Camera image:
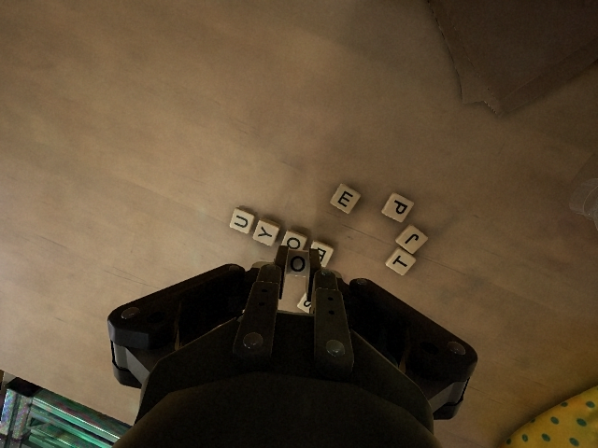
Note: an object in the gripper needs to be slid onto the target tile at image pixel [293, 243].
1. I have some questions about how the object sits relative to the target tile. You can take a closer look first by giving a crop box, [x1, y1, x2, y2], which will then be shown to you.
[260, 200, 360, 300]
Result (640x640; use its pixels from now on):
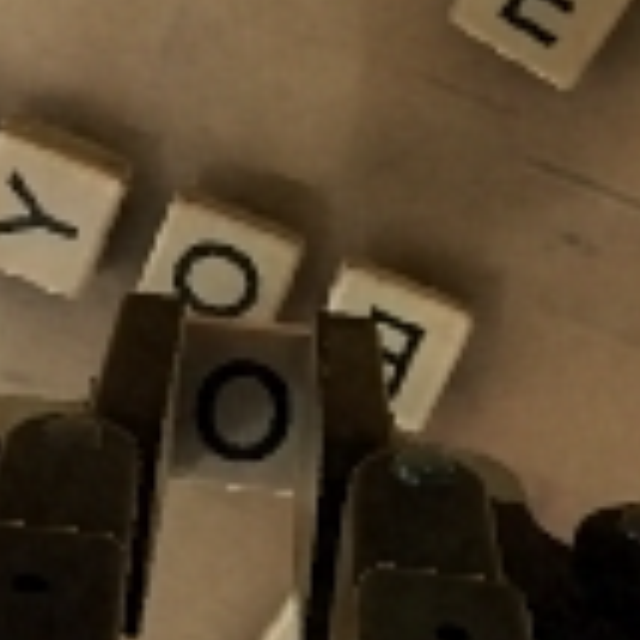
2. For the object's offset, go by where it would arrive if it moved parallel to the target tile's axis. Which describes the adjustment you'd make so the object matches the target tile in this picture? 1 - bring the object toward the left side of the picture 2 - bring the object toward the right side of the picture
1
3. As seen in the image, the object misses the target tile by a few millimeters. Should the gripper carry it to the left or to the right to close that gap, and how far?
To the left, 8 mm
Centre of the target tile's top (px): [214, 282]
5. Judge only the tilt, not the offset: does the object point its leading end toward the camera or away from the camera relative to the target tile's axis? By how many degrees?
Can't tell exactly from this view: probably between 10° toward and 18° away. I'd look again from closer, or from another side.
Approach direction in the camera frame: [0.11, -0.26, 0.96]
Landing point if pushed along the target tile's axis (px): [268, 306]
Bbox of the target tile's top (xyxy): [124, 193, 306, 370]
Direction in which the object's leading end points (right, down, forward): [0.05, -0.11, 0.99]
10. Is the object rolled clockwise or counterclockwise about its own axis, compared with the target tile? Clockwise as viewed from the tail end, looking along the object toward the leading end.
Counterclockwise
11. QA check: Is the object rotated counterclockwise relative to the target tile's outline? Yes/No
Yes
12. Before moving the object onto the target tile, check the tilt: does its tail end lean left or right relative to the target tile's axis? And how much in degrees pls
Unclear from this view: probably between 3° left and 25° right. I'd look again from closer, or from another side.
